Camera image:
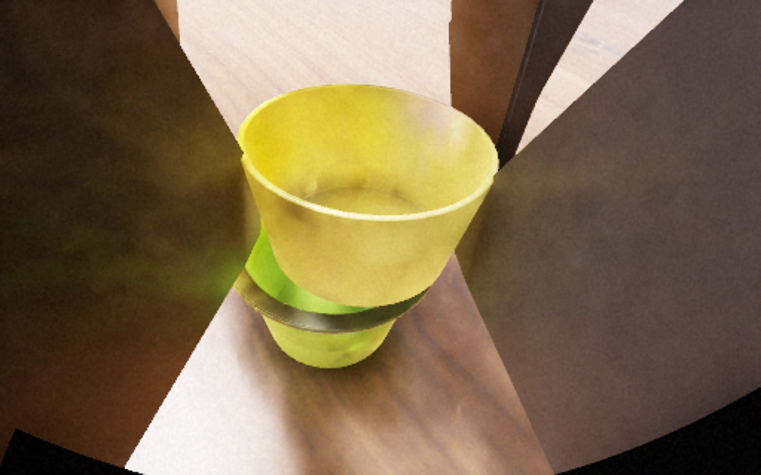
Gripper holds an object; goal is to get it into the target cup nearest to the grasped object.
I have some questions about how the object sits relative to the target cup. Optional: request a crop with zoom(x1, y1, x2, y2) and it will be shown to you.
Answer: zoom(120, 35, 560, 475)
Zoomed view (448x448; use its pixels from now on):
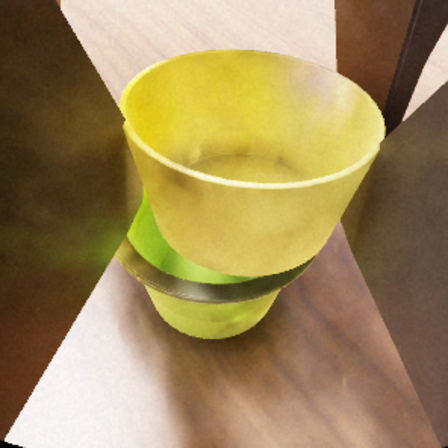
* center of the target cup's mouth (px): [218, 204]
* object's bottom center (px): [245, 207]
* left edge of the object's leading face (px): [155, 200]
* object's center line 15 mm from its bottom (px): [250, 156]
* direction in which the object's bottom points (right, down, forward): [-0.10, 0.73, 0.67]
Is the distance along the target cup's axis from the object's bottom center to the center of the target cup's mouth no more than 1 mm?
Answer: no
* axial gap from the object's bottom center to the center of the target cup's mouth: 5.0 mm
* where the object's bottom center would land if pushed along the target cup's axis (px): [243, 220]
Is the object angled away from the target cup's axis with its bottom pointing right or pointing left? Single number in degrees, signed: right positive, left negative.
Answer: 1
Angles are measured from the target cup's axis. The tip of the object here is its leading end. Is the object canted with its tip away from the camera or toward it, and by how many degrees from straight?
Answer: Tip toward the camera, 4°
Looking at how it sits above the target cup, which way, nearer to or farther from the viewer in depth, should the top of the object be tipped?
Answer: Toward the viewer
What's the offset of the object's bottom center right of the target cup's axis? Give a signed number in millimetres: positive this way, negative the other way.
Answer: 6.8
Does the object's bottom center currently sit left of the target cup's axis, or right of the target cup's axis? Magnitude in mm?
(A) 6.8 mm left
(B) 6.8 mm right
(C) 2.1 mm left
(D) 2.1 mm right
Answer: B
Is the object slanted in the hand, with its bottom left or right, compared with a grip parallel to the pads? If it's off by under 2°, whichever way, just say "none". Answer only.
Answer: none
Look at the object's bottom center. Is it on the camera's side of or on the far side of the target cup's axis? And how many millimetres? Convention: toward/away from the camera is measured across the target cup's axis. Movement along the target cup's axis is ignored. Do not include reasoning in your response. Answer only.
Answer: 4.9 mm to the camera's side
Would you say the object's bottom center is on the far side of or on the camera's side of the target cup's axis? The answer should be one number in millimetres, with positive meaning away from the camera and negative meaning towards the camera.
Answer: -4.9
